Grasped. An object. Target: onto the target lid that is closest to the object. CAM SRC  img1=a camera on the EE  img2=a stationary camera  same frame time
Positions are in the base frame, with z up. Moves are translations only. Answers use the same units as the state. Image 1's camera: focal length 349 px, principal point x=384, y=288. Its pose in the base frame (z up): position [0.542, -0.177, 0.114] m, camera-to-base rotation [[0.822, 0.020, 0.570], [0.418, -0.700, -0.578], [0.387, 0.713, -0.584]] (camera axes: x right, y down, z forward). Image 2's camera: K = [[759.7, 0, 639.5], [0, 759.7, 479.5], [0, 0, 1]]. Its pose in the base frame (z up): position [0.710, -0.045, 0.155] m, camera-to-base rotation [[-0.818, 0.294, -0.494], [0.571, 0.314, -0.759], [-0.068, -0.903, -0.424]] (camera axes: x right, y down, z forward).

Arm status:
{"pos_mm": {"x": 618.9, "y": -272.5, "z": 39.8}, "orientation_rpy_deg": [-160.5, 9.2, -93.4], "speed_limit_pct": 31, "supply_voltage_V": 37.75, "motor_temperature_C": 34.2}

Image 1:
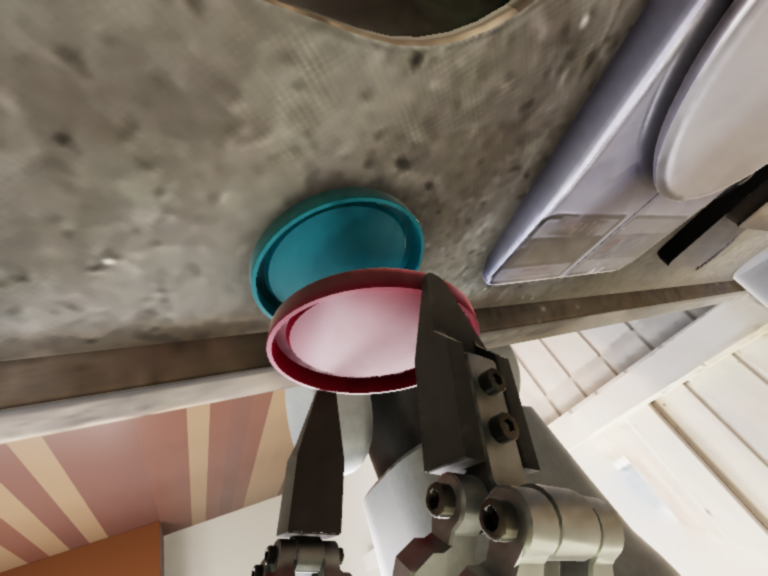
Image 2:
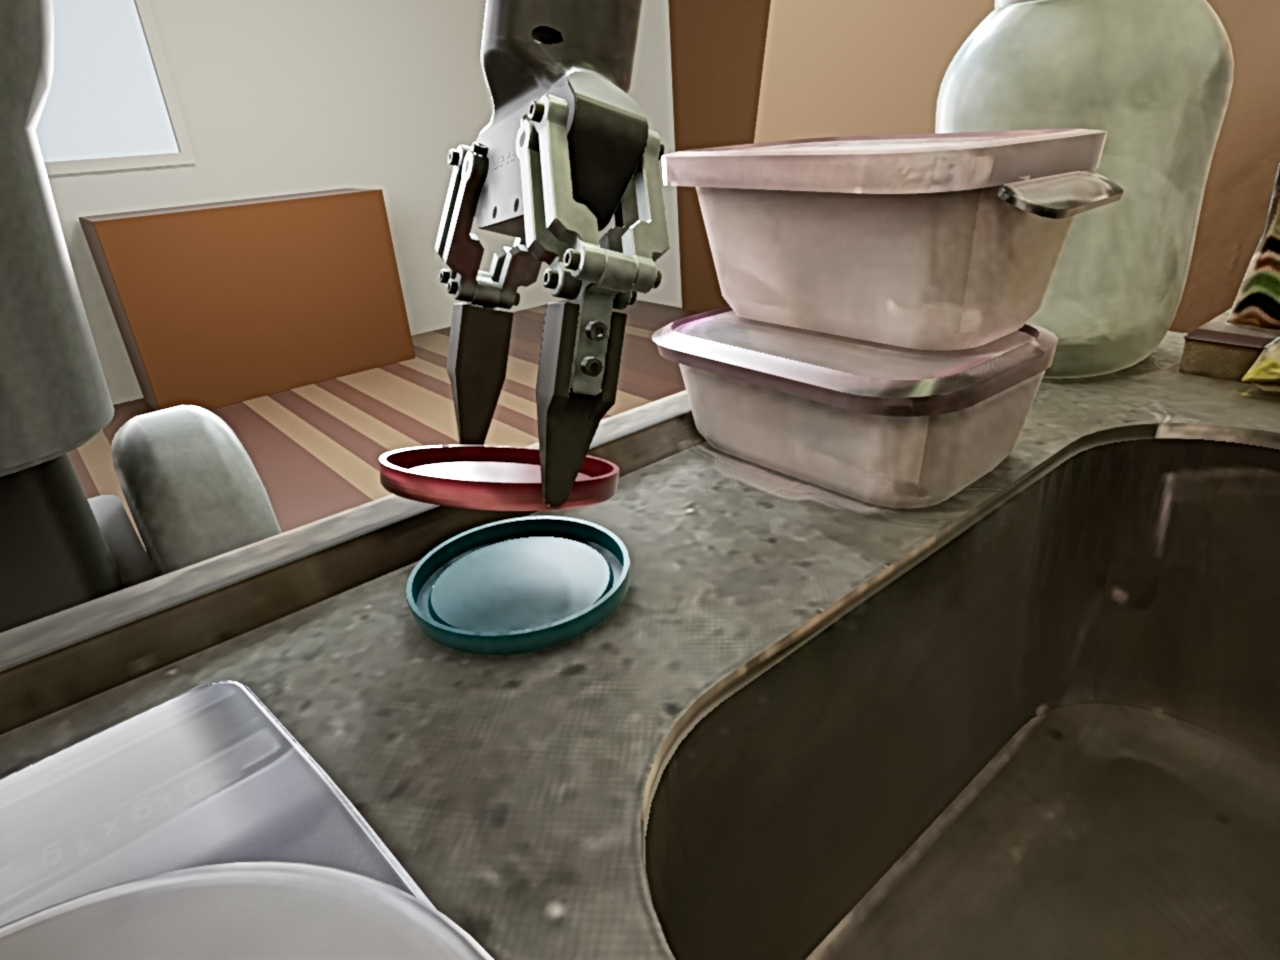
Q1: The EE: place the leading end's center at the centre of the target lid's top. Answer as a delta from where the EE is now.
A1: {"x": -1.4, "y": 1.0, "z": -33.5}

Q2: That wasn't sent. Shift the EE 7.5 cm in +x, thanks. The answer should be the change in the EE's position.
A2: {"x": 75.0, "y": 0.0, "z": 0.0}
